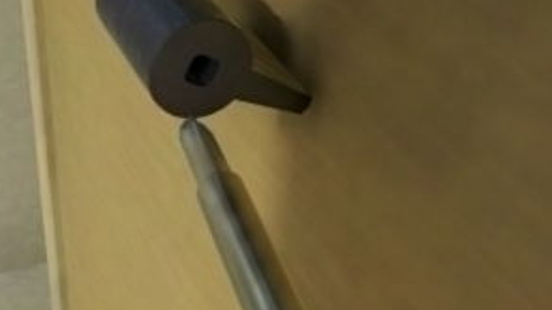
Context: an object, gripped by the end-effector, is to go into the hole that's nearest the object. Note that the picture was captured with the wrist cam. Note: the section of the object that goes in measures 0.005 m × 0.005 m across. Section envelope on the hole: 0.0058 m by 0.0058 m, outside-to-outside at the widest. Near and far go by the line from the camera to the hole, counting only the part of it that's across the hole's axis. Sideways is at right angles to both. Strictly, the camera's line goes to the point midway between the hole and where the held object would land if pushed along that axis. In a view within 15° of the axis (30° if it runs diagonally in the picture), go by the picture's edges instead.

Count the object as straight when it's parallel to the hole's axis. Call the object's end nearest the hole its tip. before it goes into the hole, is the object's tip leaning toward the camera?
no
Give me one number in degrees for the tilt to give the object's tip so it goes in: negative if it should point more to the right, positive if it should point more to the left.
+6°
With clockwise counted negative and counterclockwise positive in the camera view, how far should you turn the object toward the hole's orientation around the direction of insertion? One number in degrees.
+14°
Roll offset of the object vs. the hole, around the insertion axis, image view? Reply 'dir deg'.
cw 14
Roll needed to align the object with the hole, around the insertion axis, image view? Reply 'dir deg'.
ccw 14
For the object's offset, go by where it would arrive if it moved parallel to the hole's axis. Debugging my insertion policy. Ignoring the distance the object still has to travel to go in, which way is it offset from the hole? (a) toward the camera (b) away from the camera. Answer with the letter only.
b
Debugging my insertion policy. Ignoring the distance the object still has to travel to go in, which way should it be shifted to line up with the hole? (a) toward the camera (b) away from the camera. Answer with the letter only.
a
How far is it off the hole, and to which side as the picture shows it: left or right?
7 mm to the left
